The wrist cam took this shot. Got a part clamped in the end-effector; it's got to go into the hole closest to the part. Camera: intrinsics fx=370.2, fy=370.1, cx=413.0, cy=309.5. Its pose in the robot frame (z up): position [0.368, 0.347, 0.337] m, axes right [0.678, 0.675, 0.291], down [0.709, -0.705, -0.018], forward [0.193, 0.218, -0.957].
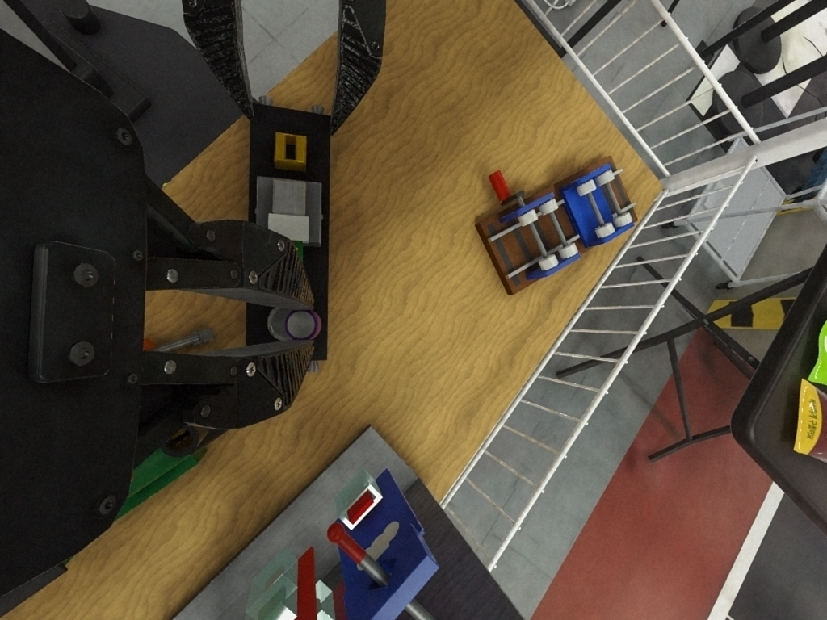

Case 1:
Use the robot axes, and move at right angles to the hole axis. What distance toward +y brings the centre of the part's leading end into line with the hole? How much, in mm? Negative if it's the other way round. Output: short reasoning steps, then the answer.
Move to the right ≈ -10.1 mm, along [0.71, 0.71, 0.00]
Move toward the bottom of the picture ≈ -1.2 mm, along [0.71, -0.71, 0.00]
y: -10.1 × 0.71 + -1.2 × -0.71 = -6.3 mm
Final answer: -6.3
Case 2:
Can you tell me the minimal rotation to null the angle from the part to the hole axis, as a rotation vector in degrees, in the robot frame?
[-9, 12, 0]
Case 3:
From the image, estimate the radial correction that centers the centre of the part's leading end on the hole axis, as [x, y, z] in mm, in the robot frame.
[-8.0, -6.3, 0.0]
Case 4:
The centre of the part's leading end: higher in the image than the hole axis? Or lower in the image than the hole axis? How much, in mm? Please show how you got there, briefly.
Leading end at [305, 324], hole at [287, 322]
Gap along the axis ≈ 15.8 mm
Pushed straight in, it lands at [305, 324]
Its miss has a component of 2.0 px toward the bottom of the picture
Scale that way ≈ 1.65 px/mm
Offset = 2.0 / 1.65 = 1.2 mm
Final answer: Lower, 1.2 mm
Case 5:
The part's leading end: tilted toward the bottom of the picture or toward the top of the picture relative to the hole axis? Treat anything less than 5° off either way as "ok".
ok
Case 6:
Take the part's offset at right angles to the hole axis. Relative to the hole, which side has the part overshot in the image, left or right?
Right
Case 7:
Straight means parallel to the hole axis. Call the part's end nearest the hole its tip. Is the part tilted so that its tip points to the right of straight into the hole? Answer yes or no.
yes
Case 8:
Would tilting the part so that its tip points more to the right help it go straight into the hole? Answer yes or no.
no
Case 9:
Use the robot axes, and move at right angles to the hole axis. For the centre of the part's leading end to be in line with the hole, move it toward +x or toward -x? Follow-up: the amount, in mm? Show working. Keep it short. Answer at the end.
Move to the right ≈ -10.1 mm, along [0.71, 0.71, 0.00]
Move toward the bottom of the picture ≈ -1.2 mm, along [0.71, -0.71, 0.00]
x: -10.1 × 0.71 + -1.2 × 0.71 = -8.0 mm
Final answer: -x, 8.0 mm
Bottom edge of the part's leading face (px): [305, 340]
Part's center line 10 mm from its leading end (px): [300, 324]
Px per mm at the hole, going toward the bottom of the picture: 1.7
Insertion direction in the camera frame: [-0.29, 0.02, 0.96]
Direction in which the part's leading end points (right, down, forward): [-0.04, 0.05, 1.00]
